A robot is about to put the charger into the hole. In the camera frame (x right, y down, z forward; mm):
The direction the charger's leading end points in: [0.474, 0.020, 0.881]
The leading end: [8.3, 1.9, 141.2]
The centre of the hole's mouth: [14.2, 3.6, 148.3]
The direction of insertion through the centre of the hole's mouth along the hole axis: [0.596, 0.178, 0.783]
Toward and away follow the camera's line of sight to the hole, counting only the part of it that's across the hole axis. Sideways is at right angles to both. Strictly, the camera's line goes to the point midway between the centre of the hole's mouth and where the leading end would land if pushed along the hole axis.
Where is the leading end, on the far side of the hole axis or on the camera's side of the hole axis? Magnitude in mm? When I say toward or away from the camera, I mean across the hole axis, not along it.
0 mm

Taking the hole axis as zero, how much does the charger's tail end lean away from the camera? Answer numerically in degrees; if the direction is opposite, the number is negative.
-11

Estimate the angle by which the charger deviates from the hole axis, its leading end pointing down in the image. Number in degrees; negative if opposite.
-7
